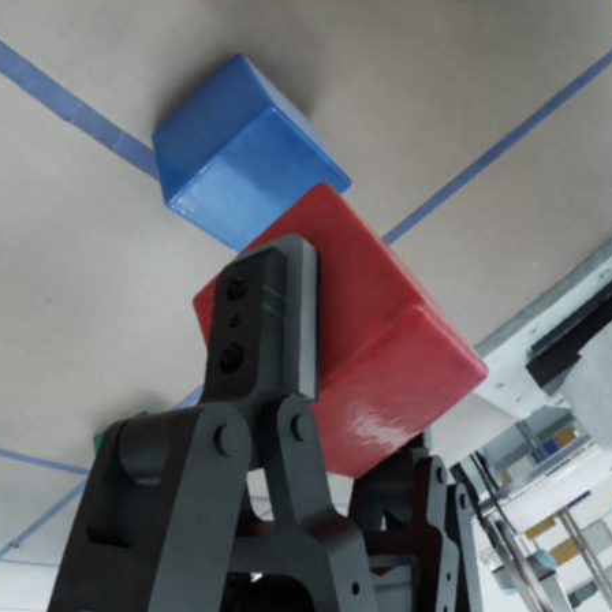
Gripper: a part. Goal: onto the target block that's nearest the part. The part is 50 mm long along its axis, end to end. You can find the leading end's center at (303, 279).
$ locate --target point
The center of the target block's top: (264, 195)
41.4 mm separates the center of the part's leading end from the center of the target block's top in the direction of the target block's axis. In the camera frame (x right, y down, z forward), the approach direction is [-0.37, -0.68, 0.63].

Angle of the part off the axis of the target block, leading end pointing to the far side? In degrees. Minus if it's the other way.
3.7
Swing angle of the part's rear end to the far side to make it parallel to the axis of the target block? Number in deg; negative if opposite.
3.7
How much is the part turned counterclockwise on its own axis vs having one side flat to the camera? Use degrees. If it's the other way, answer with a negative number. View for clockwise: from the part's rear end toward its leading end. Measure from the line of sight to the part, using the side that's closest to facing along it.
15.5
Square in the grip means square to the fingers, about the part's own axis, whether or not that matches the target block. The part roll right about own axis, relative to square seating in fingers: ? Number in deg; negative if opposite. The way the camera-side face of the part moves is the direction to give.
0.8
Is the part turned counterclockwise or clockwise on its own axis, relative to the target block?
Clockwise
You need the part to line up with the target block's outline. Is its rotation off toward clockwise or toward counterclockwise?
It's off toward clockwise.
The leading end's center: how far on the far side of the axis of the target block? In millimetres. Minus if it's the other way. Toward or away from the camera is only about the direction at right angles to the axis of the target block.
0.3
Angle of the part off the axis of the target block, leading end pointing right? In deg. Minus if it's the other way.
-3.7
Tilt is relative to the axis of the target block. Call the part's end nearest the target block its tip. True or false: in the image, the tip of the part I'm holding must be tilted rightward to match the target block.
True
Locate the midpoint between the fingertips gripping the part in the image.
(338, 313)
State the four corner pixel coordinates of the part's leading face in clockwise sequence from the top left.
(187, 297), (320, 174), (403, 263), (292, 358)
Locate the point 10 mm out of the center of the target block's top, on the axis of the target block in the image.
(272, 212)
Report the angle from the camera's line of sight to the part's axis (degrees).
46.3
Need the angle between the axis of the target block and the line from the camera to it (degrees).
39.8
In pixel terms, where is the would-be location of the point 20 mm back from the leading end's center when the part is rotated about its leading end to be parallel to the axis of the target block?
(328, 330)
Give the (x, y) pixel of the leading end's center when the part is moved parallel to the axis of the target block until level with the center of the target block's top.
(264, 196)
